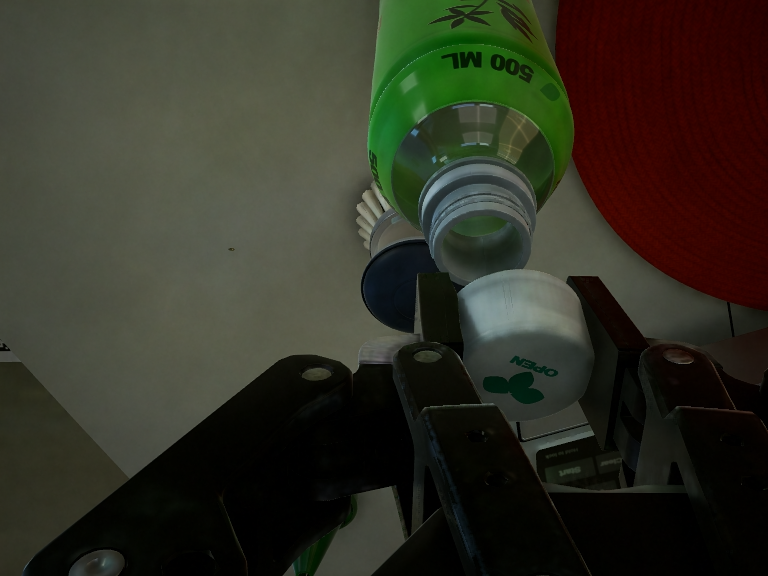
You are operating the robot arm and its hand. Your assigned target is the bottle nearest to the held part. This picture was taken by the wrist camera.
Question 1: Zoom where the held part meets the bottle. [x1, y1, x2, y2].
[370, 70, 690, 390]
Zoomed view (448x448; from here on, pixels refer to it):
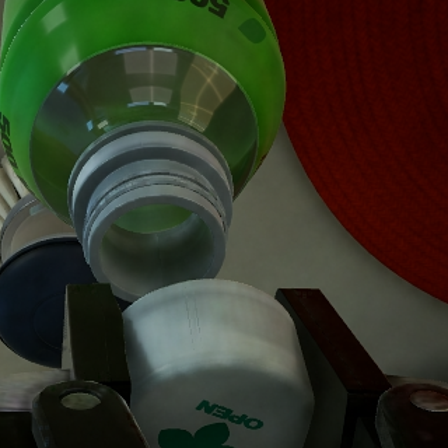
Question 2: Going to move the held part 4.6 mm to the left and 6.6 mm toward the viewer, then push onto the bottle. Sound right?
Not yet. That move goes the wrong way. Swing the held part's back end 4.8 degrees toward the viewer, pivoting on its leading end. Move the held part 4.6 mm to the left and 6.6 mm away from the viewer. Then slide it straight on.
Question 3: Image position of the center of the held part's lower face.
(197, 347)
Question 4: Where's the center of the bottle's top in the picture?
(156, 252)
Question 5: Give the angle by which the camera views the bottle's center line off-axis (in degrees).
35.9 degrees
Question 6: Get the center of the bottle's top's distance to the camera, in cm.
19.9 cm
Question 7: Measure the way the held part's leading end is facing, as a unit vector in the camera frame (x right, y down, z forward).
[-0.01, -0.68, 0.73]
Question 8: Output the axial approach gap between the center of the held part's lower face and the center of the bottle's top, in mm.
35.2 mm
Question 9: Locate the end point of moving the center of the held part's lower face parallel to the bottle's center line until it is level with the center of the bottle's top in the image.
(178, 219)
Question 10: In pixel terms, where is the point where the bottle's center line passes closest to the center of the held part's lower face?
(172, 382)
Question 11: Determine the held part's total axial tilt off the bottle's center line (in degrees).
5.0 degrees
